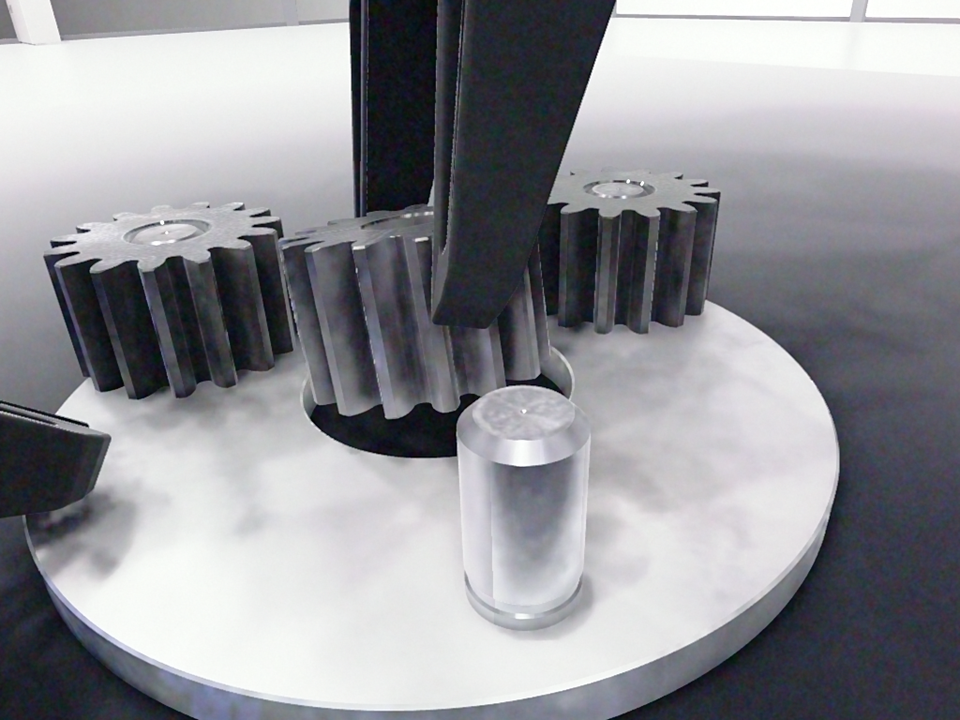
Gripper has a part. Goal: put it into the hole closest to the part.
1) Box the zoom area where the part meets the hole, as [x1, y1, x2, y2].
[160, 0, 730, 570]
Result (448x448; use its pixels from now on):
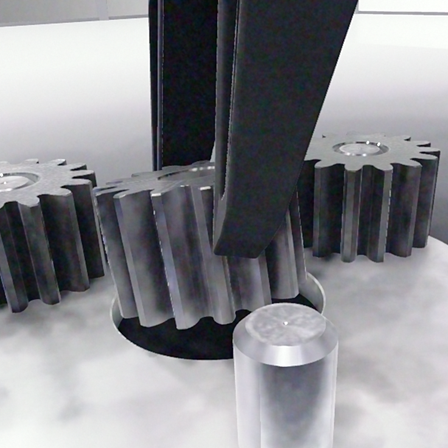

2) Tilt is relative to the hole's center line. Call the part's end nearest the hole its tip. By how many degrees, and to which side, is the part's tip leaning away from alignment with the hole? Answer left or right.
5 degrees, right

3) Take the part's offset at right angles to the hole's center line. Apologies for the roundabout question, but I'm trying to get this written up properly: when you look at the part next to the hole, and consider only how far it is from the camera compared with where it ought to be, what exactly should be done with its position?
Move it farther from the camera

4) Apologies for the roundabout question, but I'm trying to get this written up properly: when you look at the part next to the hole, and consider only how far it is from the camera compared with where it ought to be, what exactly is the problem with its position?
It's too close to the camera

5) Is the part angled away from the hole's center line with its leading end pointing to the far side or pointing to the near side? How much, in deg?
9° to the near side

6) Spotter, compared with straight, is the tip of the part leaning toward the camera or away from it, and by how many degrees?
Toward the camera, 9°
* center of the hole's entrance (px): (218, 297)
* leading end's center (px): (212, 289)
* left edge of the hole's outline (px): (111, 304)
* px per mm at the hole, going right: 4.2
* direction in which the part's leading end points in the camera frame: [0.13, 0.93, 0.33]
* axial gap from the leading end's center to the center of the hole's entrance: 0.0053 m
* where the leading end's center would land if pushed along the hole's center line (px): (214, 309)
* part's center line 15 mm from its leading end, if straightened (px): (208, 227)
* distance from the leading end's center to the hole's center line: 0.0058 m
